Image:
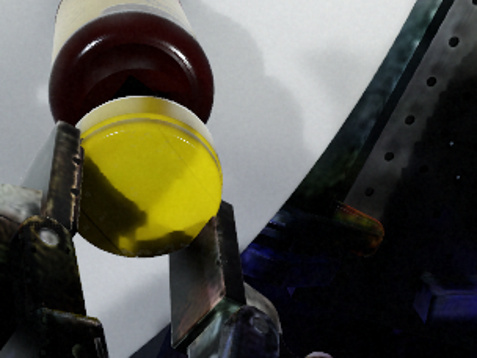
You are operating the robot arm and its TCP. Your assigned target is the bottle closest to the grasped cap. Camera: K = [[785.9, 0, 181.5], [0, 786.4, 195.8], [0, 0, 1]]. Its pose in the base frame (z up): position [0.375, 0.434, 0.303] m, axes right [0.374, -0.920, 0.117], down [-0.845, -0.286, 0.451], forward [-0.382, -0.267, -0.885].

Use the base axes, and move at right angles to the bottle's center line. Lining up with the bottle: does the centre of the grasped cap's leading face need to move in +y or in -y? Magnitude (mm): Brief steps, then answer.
Move right ≈ 1.0 mm, along [0.50, -0.87, 0.00]
Move away from the camera ≈ -5.4 mm, along [-0.87, -0.50, 0.00]
y: 1.0 × -0.87 + -5.4 × -0.5 = 1.8 mm
Answer: 1.8 mm +y
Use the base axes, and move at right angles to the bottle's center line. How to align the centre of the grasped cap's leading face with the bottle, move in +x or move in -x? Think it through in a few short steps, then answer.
Move right ≈ 1.0 mm, along [0.50, -0.87, 0.00]
Move away from the camera ≈ -5.4 mm, along [-0.87, -0.50, 0.00]
x: 1.0 × 0.5 + -5.4 × -0.87 = 5.2 mm
Answer: +x
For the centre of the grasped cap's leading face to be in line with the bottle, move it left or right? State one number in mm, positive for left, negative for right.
-1.0
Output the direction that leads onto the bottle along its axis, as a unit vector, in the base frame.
[0.00, 0.00, -1.00]
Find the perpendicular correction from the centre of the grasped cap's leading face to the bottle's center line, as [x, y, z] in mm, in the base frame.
[5.2, 1.8, 0.0]
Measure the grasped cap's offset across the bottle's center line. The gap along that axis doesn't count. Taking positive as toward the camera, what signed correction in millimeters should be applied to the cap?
+5.4 mm
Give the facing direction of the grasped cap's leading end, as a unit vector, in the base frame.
[0.14, -0.01, -0.99]
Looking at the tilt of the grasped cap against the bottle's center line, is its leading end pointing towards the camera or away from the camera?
Towards
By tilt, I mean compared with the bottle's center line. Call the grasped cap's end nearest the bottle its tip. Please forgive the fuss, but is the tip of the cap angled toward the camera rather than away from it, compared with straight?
Yes
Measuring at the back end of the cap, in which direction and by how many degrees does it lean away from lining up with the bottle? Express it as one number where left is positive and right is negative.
+4°
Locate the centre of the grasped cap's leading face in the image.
(140, 164)
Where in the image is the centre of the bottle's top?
(137, 126)
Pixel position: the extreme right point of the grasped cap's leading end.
(217, 154)
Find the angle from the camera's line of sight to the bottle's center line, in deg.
22
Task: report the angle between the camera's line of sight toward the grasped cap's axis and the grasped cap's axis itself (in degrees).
32
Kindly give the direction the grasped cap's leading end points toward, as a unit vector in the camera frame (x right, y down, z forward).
[-0.06, -0.56, 0.83]
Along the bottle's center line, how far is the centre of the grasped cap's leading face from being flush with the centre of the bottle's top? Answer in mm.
12.9 mm
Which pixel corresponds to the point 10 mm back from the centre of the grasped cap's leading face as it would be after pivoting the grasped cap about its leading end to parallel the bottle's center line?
(143, 181)
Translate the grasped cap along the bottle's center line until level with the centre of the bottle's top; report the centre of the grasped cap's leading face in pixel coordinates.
(137, 145)
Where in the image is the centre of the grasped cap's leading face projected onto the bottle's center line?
(141, 145)
